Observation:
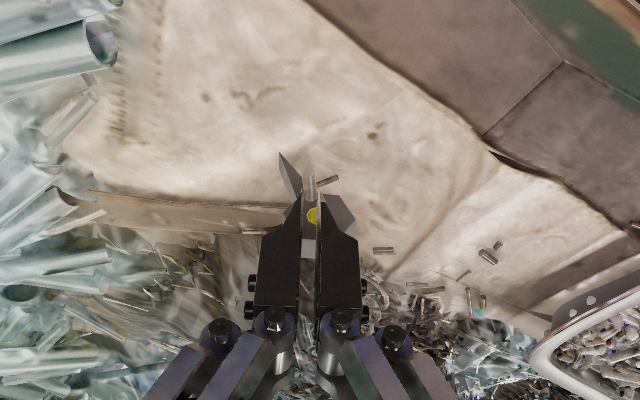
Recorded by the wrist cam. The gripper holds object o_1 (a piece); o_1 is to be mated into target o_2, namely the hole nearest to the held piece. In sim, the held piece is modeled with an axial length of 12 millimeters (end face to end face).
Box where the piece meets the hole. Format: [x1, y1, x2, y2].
[180, 110, 400, 330]
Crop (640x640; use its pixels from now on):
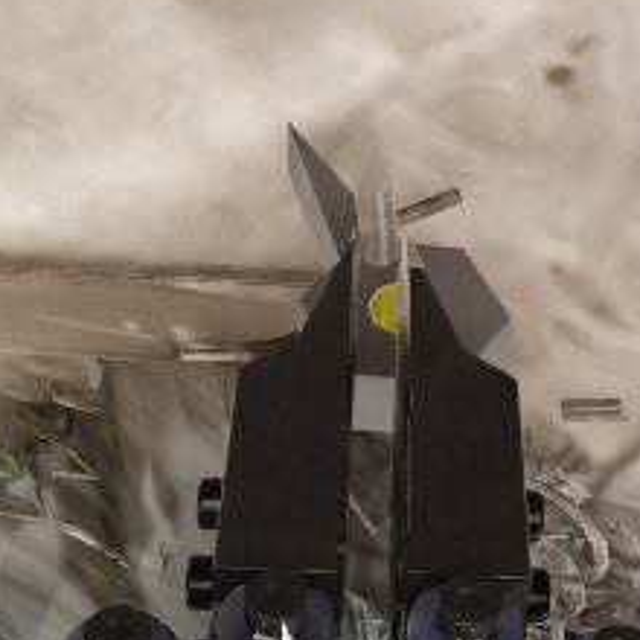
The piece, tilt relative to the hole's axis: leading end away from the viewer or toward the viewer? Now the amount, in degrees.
Toward, 3 degrees
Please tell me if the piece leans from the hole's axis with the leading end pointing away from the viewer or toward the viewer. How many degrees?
Toward, 3 degrees
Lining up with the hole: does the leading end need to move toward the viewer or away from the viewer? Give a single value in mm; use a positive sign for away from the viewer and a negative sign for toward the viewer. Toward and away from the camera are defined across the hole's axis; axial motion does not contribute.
17
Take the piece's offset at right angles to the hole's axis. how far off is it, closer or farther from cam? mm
closer, 17 mm
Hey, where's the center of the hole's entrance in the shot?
(404, 308)
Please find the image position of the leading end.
(381, 256)
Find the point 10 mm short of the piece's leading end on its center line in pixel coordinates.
(374, 193)
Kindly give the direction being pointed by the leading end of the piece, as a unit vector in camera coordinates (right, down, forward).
[0.08, 0.73, 0.67]
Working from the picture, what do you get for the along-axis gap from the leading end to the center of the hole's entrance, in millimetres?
28 mm
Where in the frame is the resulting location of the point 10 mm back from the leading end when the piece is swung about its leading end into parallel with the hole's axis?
(383, 196)
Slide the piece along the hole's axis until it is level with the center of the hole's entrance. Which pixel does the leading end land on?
(377, 403)
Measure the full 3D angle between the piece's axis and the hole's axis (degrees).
7 degrees
